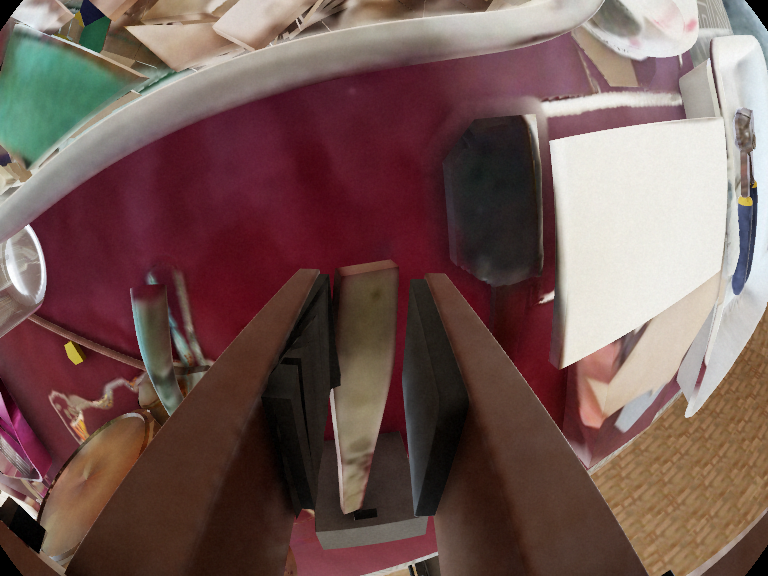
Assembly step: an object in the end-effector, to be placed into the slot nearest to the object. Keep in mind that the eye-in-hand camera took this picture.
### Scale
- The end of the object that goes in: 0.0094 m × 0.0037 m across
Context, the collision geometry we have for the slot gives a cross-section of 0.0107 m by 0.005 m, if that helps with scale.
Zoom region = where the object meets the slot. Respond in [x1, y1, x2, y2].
[300, 450, 400, 550]
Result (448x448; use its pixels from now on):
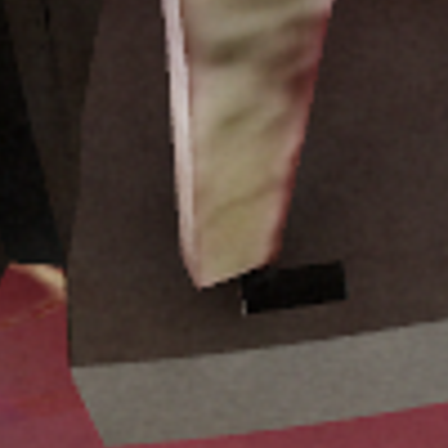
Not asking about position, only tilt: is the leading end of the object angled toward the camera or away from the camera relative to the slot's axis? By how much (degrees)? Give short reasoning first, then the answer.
If it were straight, the object would be seen about 31° from end-on
It's seen about 22° from end-on
Its rear end leans 31 - 22 = 9° toward the camera, so its leading end points away from the camera
Final answer: 9 deg away
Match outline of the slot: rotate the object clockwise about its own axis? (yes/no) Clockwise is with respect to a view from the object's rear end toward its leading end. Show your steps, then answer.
Across its leading end, its midline runs from (189, 274) to (270, 245)
Matched to the slot, that would run from (186, 263) to (274, 256)
So it's rolled about 17° counterclockwise
Final answer: yes
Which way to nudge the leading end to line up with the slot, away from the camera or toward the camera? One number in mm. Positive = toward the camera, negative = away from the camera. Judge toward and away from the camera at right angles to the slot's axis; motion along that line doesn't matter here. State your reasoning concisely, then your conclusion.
Leading end at (230, 260), slot at (293, 287)
Gap along the axis ≈ 4.7 mm
Pushed straight in, it lands at (234, 281)
Its miss has a component of 14.4 px away from the camera
Scale that way ≈ 7.98 px/mm
Offset = 14.4 / 7.98 = 1.8 mm
Final answer: 1.8
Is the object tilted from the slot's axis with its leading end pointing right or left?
left
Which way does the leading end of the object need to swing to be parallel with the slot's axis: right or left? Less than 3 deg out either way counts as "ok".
right
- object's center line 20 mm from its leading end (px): (234, 180)
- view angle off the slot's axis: 29 deg
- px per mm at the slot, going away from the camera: 8.0
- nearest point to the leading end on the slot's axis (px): (290, 266)
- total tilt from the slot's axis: 11 deg
